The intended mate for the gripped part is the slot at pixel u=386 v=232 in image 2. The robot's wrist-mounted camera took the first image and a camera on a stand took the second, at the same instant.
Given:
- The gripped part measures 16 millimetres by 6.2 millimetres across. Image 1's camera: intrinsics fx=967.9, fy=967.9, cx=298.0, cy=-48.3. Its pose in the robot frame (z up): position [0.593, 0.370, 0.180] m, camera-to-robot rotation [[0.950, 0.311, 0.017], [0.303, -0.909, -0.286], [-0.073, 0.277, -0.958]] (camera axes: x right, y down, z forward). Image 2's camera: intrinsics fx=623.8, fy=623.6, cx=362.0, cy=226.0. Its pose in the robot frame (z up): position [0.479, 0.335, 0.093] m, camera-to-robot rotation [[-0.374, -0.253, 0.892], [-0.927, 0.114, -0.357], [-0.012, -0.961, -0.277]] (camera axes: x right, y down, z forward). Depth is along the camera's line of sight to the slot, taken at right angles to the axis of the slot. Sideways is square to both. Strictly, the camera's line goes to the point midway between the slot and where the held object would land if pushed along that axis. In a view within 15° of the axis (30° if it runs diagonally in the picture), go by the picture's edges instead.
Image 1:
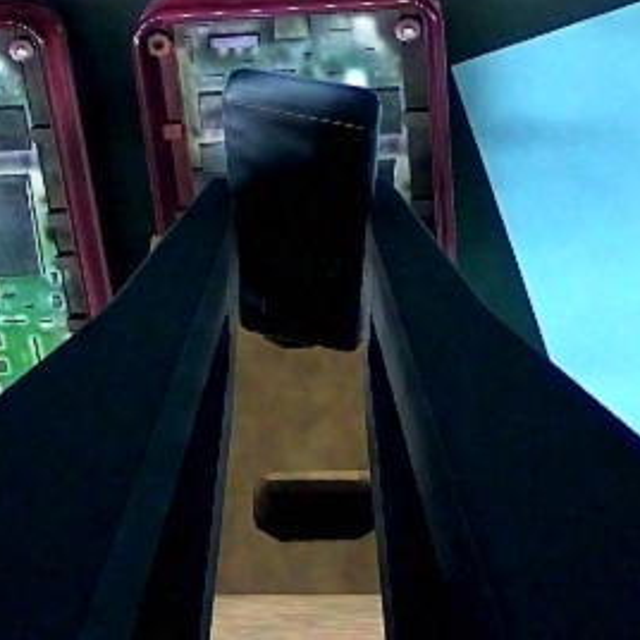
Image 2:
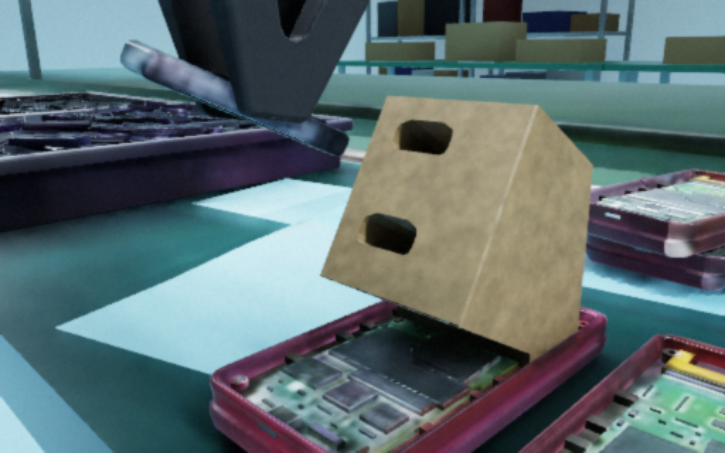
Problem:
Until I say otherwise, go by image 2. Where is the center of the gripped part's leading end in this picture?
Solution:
[330, 139]
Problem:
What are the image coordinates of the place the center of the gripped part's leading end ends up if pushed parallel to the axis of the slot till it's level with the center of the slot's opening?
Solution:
[401, 184]
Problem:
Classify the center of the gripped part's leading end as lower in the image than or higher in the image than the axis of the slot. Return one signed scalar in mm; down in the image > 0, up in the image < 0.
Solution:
-12.5
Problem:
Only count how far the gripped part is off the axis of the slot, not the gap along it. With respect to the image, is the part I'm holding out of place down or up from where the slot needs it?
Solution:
up
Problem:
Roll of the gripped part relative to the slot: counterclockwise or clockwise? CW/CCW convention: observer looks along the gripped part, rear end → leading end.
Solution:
clockwise
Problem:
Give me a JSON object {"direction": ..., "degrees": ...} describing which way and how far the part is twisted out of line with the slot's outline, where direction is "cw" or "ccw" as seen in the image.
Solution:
{"direction": "cw", "degrees": 11.7}
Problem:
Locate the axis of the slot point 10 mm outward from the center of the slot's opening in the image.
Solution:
[362, 219]
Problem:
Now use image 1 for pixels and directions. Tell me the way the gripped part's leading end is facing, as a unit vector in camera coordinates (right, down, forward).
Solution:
[0.00, 0.76, 0.65]
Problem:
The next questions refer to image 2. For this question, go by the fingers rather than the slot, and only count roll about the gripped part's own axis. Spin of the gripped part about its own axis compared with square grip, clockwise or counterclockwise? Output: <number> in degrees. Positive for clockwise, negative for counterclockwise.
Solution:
+12.6
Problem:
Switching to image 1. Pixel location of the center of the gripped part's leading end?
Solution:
[301, 327]
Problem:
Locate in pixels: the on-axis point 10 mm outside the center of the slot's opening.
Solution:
[311, 292]
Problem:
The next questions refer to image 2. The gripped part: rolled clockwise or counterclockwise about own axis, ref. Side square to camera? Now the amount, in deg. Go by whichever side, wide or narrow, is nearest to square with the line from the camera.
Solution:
1.1 degrees clockwise
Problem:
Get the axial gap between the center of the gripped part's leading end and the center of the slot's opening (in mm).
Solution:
28.3
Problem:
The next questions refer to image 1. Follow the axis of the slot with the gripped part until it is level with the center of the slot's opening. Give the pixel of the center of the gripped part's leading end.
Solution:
[323, 404]
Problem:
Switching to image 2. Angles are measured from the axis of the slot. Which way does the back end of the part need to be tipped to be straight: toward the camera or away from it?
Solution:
The back end needs to be tipped toward the camera.
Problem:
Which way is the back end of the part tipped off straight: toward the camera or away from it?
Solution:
The back end is tipped away from the camera.
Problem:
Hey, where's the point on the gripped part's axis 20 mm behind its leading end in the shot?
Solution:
[255, 107]
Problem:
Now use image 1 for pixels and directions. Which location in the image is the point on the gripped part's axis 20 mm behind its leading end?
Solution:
[301, 239]
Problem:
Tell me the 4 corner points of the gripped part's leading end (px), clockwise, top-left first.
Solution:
[247, 296], [365, 321], [357, 360], [236, 333]
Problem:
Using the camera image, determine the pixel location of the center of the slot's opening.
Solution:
[318, 319]
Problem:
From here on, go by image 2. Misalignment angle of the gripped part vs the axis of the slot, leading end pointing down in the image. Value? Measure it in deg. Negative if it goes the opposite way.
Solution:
-7.1
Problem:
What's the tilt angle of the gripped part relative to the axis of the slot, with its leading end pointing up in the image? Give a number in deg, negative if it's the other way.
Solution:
+7.1
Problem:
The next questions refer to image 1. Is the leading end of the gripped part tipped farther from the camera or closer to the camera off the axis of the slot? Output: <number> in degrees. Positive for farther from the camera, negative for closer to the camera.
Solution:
-3.8
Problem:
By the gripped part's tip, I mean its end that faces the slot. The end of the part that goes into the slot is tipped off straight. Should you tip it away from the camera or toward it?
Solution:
away
